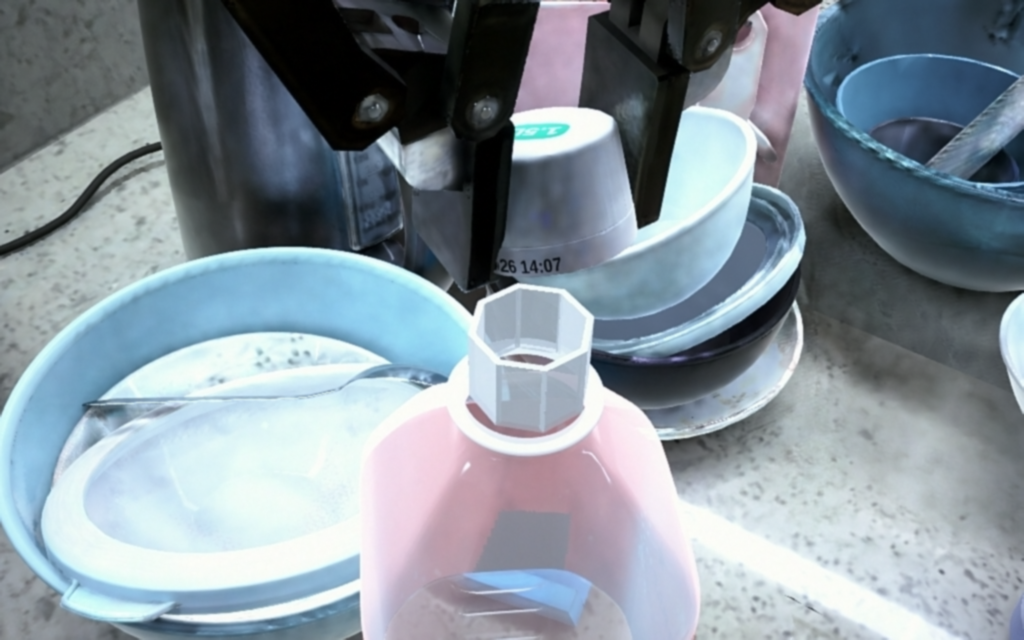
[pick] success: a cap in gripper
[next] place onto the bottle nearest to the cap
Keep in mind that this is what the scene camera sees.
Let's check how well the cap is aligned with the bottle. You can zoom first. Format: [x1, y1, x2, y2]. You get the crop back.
[310, 30, 740, 460]
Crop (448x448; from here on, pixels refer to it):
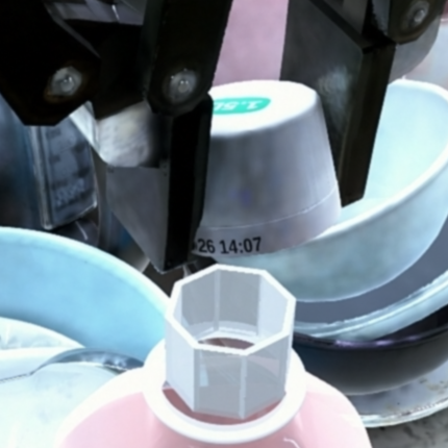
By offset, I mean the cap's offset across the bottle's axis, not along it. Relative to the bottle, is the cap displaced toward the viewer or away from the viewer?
Away from the viewer
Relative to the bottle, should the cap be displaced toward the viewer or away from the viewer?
Toward the viewer
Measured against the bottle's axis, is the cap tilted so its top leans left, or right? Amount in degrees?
Left, 11°
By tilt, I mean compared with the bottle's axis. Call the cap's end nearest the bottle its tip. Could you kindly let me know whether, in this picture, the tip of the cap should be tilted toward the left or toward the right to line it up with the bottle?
The tip should be tilted toward the left.
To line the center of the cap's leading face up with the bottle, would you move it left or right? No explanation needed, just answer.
Left
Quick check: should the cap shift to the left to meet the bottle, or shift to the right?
It should shift to the left.
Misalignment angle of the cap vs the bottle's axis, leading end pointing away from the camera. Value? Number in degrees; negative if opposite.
-17
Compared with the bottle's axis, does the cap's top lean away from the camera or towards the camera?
Away
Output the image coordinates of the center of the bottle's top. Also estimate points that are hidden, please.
[230, 307]
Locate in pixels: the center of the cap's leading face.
[254, 221]
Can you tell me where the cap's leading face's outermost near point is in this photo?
[247, 258]
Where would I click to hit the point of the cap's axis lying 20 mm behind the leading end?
[236, 115]
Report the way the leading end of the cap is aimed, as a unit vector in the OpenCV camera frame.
[0.16, 0.89, 0.44]
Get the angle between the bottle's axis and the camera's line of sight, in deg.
46°
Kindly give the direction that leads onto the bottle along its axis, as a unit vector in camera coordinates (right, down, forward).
[-0.02, 0.72, 0.69]
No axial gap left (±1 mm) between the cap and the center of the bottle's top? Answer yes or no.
No
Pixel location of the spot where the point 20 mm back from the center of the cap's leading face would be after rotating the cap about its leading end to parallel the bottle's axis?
[259, 130]
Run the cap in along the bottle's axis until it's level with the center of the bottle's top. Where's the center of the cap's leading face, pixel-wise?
[249, 300]
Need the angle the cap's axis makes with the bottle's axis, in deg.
20°
